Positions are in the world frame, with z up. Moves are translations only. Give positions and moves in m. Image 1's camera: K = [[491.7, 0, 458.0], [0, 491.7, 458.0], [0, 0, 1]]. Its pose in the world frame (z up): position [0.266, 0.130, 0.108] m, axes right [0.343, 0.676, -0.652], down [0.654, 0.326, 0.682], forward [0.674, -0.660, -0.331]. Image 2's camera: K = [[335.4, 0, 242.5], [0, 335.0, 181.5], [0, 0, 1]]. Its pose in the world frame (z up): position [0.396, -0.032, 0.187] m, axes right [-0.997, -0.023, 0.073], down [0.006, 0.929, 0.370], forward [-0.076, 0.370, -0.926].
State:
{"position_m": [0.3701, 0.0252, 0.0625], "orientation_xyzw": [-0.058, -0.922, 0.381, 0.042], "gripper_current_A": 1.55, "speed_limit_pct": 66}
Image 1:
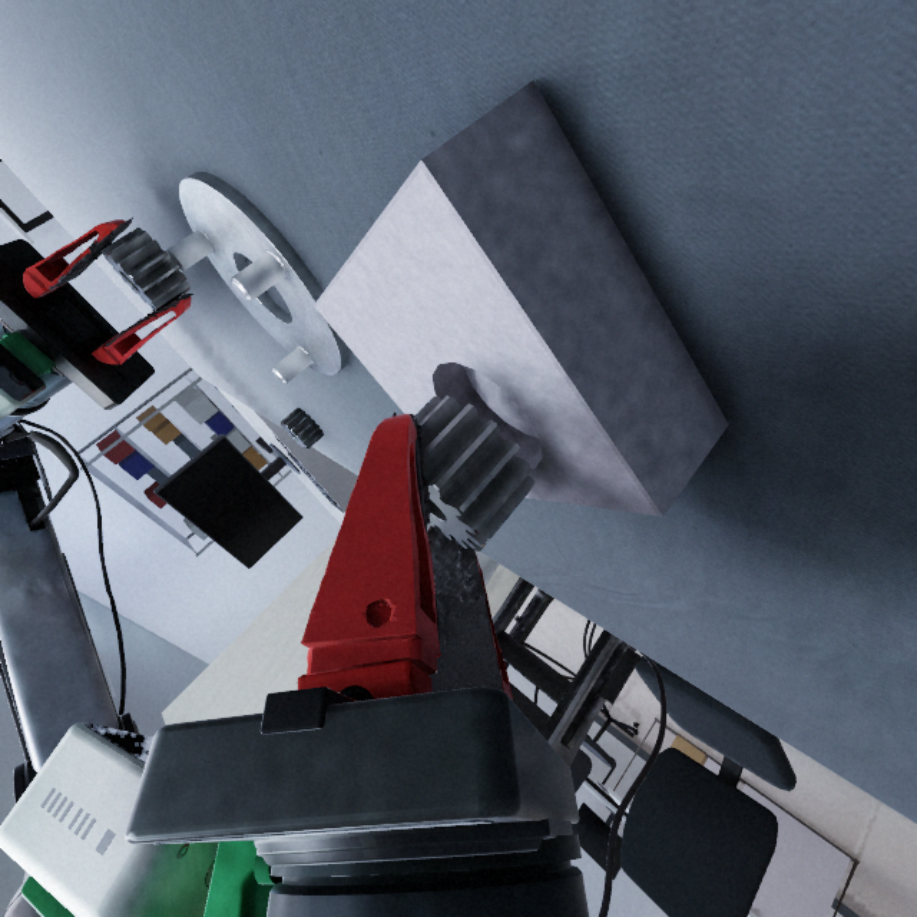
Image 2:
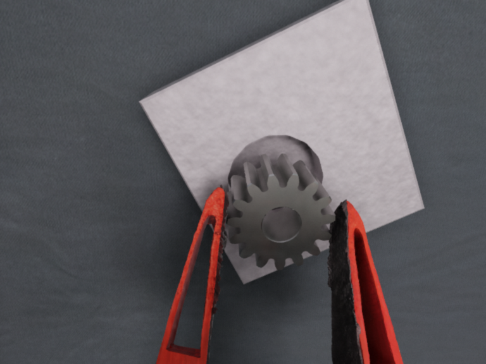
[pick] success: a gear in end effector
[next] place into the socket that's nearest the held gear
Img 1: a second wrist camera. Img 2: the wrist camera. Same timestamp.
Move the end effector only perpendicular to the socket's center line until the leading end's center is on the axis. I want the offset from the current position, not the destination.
[-0.0026, -0.0043, 0.0000]

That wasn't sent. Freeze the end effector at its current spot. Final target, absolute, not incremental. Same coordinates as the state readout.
[0.3701, 0.0252, 0.0625]
